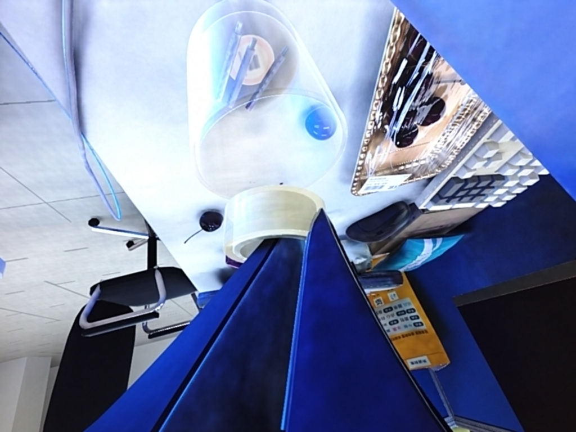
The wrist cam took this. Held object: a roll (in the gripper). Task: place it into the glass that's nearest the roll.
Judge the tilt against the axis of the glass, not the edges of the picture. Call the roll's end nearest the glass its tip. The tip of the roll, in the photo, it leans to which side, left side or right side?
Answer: right
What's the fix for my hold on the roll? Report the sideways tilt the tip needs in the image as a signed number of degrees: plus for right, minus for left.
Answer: -11°
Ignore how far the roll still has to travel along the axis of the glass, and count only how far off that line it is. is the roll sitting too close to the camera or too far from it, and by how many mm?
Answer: too close to the camera, 9.0 mm
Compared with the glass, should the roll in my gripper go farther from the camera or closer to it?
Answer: It should go farther from the camera.
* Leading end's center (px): (275, 211)
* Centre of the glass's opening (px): (273, 160)
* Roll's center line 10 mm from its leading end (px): (276, 234)
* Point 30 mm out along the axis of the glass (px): (287, 209)
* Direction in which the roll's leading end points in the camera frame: [-0.06, -0.90, 0.44]
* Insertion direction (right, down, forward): [-0.24, -0.86, 0.46]
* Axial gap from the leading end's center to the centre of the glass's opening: 3.43 cm
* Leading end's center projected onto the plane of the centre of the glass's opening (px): (260, 151)
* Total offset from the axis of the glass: 1.04 cm
